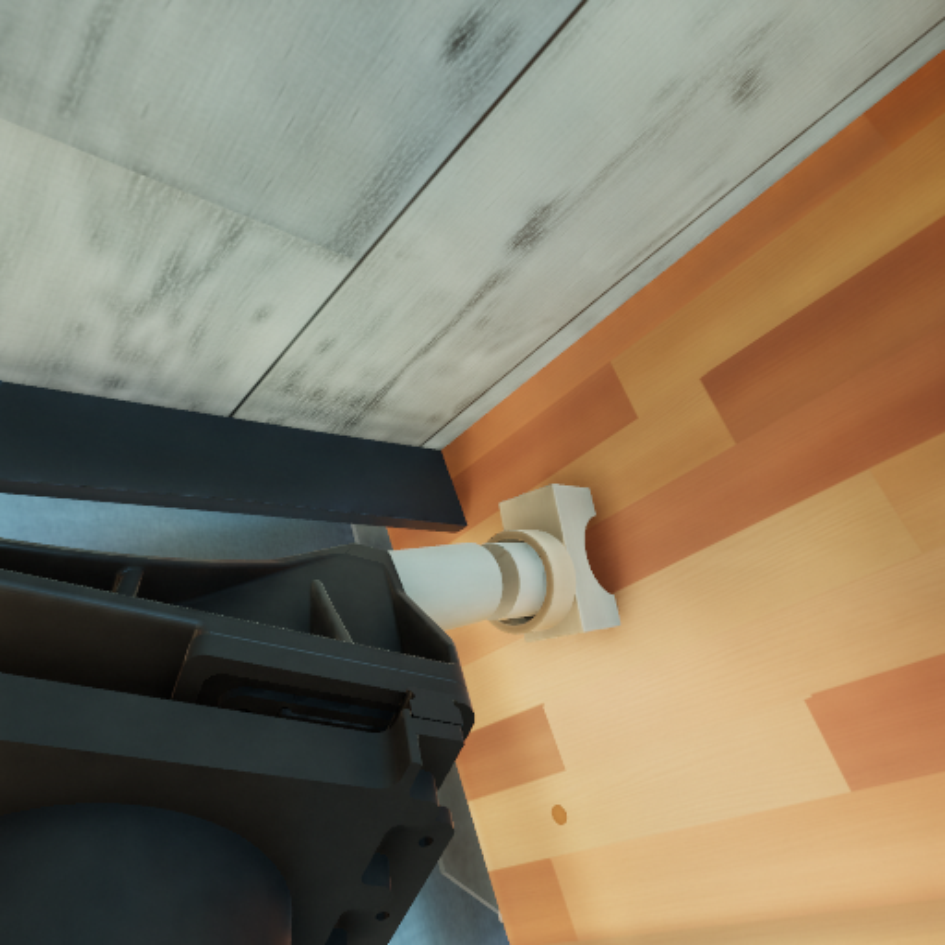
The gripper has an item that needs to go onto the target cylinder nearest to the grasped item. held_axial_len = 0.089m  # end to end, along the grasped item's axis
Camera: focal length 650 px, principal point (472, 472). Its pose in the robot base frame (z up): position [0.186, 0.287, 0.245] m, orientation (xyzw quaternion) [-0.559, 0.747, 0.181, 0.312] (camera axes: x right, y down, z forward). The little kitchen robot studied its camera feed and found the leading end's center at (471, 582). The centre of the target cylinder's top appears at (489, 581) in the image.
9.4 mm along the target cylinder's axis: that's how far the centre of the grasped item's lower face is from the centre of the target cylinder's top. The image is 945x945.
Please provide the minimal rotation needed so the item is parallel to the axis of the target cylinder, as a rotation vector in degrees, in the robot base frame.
[-1, 4, 0]
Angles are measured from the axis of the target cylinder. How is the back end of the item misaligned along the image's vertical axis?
Tilted down
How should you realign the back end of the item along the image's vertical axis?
Tilt it up
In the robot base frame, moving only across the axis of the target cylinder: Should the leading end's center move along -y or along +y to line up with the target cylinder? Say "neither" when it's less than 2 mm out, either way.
neither
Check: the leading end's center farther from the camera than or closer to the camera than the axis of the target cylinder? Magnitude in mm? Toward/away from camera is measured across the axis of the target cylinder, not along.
1 mm farther
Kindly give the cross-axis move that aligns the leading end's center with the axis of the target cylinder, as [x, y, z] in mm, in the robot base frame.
[-0.3, -0.5, 0.0]
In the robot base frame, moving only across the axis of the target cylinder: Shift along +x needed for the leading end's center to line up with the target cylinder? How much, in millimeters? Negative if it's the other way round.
0
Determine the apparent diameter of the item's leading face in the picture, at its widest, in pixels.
80
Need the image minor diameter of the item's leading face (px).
59
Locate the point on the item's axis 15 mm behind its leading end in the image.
(443, 587)
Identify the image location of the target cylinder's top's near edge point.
(520, 579)
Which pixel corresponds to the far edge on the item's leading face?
(442, 584)
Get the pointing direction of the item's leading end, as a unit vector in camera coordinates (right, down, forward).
[0.65, 0.01, 0.76]
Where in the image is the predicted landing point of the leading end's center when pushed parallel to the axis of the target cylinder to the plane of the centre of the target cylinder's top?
(488, 580)
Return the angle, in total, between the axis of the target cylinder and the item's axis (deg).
4.2
